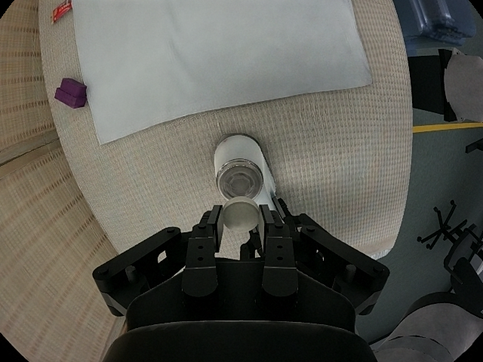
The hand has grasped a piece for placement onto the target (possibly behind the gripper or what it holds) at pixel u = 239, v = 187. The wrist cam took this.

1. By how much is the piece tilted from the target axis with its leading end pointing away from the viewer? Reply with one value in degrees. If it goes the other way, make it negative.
0
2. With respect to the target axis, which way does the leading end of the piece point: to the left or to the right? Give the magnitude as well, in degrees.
right, 1°
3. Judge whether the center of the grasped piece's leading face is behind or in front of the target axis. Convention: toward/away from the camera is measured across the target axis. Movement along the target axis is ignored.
in front
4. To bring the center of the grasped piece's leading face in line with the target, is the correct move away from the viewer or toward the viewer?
away
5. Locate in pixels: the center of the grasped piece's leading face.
(240, 212)
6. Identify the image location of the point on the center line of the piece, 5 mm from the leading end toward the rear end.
(240, 215)
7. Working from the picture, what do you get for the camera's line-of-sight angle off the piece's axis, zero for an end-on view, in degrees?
33°
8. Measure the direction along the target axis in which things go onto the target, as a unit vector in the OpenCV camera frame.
[-0.02, -0.41, 0.91]
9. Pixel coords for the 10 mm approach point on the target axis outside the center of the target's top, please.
(240, 191)
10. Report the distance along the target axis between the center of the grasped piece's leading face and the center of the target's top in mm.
Unclear at this size: about 54 to 77 mm. A closer look would settle it.
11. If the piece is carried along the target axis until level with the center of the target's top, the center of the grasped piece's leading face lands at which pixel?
(239, 181)
